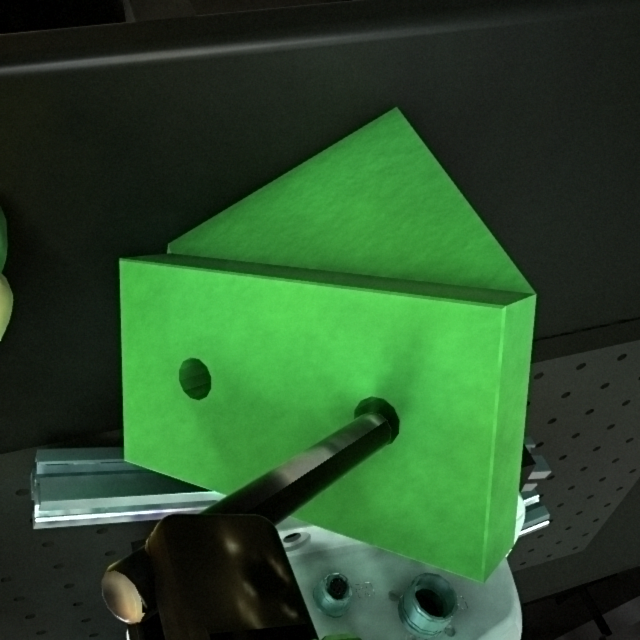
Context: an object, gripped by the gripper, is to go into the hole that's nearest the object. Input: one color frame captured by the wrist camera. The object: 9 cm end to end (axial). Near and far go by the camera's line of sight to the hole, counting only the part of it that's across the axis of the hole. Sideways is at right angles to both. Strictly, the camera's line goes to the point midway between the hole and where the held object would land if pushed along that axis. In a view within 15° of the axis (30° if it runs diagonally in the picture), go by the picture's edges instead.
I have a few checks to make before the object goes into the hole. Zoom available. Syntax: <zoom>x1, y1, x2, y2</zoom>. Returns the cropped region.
<zoom>290, 360, 430, 500</zoom>
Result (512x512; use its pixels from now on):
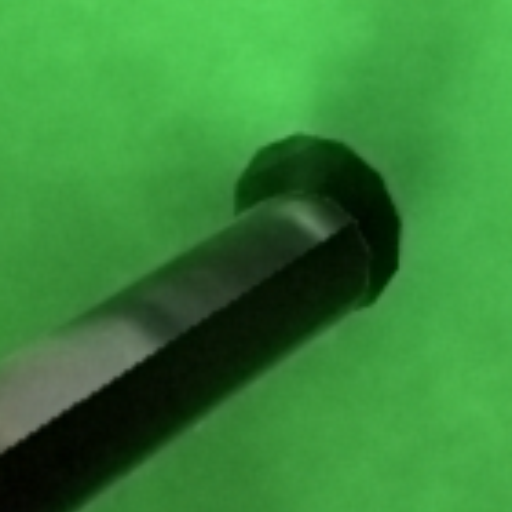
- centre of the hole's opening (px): [315, 225]
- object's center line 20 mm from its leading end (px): [180, 341]
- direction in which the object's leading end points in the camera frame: [0.50, -0.16, 0.85]
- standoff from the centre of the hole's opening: 1 mm
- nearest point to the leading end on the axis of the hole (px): [307, 230]
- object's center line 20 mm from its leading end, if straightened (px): [166, 335]
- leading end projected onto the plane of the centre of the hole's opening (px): [325, 245]

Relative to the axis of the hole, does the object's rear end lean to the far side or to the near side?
near side

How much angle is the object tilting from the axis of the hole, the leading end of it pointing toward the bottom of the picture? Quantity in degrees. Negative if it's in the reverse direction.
-2
